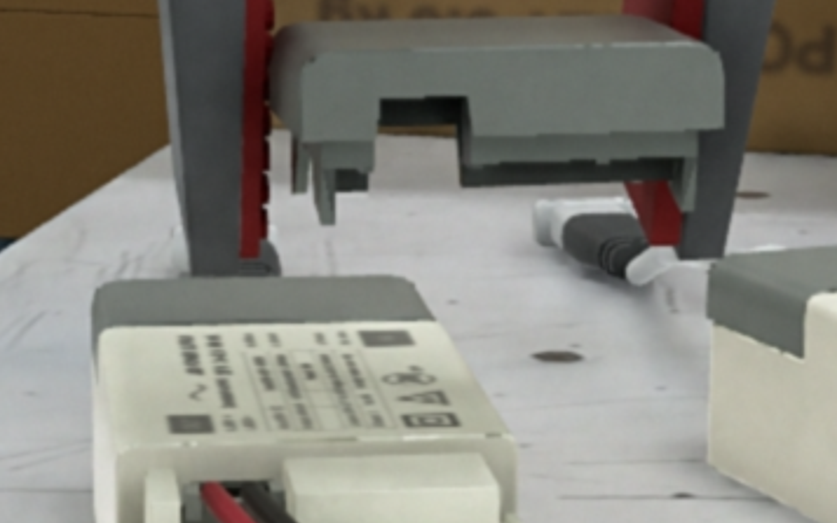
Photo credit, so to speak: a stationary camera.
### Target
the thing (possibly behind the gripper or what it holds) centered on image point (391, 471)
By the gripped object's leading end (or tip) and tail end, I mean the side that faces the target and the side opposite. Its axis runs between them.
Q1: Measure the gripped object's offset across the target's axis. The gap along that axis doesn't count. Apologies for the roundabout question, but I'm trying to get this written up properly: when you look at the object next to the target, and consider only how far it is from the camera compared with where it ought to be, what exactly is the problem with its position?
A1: It's too far from the camera

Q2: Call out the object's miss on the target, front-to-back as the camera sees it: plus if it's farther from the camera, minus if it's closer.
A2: +1 mm

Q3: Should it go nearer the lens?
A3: Yes

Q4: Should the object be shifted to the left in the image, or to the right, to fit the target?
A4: It should be shifted to the left.

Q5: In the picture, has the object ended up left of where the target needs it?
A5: No

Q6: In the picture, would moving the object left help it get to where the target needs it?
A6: Yes
